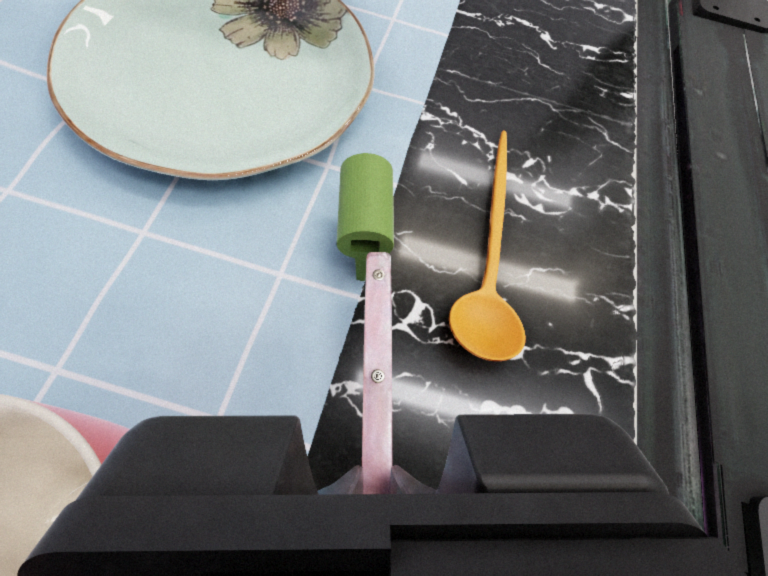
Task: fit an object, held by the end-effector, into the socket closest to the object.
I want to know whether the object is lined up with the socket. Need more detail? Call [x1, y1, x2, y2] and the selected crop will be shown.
[300, 220, 420, 340]
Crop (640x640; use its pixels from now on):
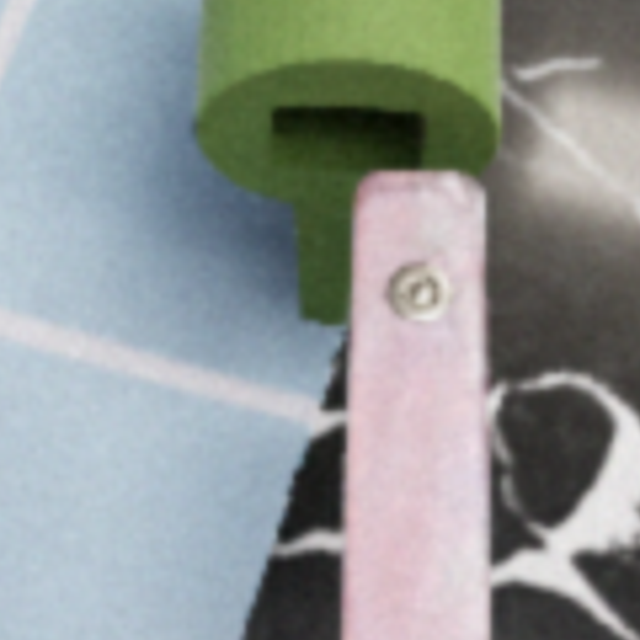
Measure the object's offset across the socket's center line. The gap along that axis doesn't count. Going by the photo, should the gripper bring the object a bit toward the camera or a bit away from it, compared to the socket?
A bit away from the camera, 3.6 mm.
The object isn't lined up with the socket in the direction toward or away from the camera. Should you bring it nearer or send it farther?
Farther
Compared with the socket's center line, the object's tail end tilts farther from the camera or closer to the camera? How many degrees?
0 degrees
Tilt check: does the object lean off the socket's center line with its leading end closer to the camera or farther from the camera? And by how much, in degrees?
0 degrees
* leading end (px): [418, 189]
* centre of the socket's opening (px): [348, 140]
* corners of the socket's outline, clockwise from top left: [272, 103], [431, 111], [419, 174], [269, 167]
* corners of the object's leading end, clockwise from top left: [358, 163], [481, 166], [475, 214], [357, 211]
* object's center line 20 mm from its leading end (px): [417, 396]
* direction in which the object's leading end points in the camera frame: [0.00, -0.91, 0.41]
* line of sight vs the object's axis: 61 degrees
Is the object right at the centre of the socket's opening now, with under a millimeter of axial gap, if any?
no
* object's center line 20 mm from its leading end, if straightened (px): [417, 396]
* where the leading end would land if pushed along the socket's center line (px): [418, 121]
